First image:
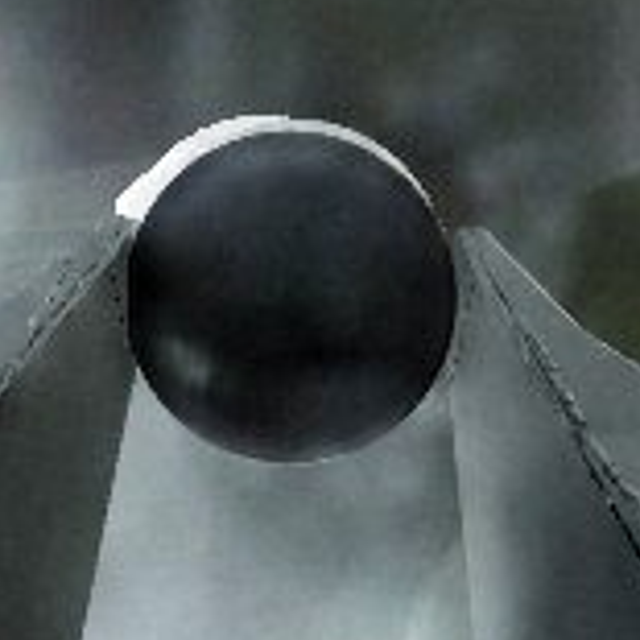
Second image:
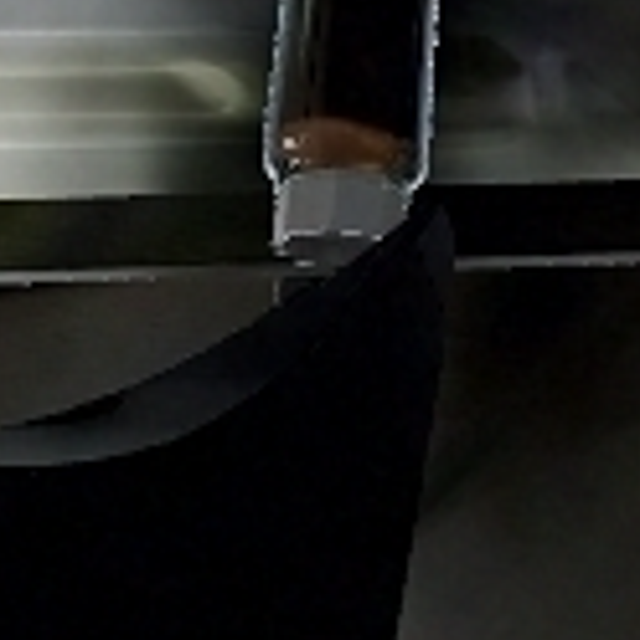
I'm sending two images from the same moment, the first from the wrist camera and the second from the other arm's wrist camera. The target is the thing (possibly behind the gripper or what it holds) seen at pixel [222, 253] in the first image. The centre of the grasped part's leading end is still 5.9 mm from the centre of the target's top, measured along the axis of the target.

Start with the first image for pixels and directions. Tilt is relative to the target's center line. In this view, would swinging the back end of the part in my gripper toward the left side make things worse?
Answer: No

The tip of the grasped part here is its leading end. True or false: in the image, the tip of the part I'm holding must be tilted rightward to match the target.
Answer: True

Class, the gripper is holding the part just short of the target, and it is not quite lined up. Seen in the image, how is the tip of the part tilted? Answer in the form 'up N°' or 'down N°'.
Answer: up 8.7°

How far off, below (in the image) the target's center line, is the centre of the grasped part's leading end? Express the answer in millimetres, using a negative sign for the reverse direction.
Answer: 2.0

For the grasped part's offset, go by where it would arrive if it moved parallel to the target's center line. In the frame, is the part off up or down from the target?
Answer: down
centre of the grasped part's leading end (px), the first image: [295, 270]
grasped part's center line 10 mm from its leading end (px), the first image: [292, 284]
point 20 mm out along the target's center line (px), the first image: [184, 253]
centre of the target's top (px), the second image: [338, 251]
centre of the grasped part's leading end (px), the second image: [353, 286]
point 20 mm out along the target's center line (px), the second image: [331, 330]
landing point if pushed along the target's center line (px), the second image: [354, 263]
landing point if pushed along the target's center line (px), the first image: [302, 269]

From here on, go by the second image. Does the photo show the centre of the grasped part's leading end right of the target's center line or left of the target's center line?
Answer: right

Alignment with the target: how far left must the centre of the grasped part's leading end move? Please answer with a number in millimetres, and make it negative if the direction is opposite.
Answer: 4.1
